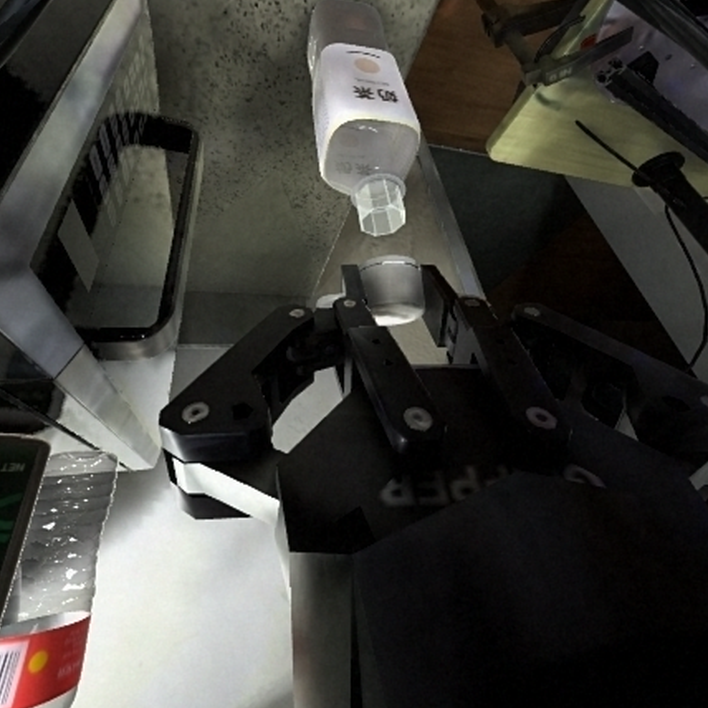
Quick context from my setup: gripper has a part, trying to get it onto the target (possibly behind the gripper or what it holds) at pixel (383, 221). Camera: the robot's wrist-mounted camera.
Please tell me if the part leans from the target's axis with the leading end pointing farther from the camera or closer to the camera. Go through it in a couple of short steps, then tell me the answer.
Leading end at [387, 270]
20 mm back along its center line: [390, 310]
If it were straight, that would be at [395, 308]
The difference has a component of 2.1 px farther from the camera
At about 0.96 px/mm, that's 2.1 / 0.96 = 2.2 mm
Its back end leans asin(2.2 / 20) = 6° that way, so its leading end points closer to the camera
So: closer

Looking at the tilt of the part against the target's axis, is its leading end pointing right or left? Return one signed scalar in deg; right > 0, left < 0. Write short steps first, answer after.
Leading end at [387, 270]
20 mm back along its center line: [390, 310]
If it were straight, that would be at [395, 308]
The difference has a component of 5.1 px left
At about 2.27 px/mm, that's 5.1 / 2.27 = 2.2 mm
Its back end leans asin(2.2 / 20) = 6° that way, so its leading end points right
So: 6

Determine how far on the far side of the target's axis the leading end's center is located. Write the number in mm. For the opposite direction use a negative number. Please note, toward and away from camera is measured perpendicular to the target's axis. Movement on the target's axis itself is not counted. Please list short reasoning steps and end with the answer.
Leading end at [387, 270], target at [383, 221]
Gap along the axis ≈ 36.4 mm
Pushed straight on, it lands at [375, 212]
Its miss has a component of 10.9 px closer to the camera
Scale that way ≈ 1.19 px/mm
Offset = 10.9 / 1.19 = 9.2 mm
So: -9.2

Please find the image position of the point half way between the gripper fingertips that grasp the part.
[385, 283]

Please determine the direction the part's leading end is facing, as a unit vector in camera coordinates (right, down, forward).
[-0.01, -0.90, 0.44]

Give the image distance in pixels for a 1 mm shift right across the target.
1.9
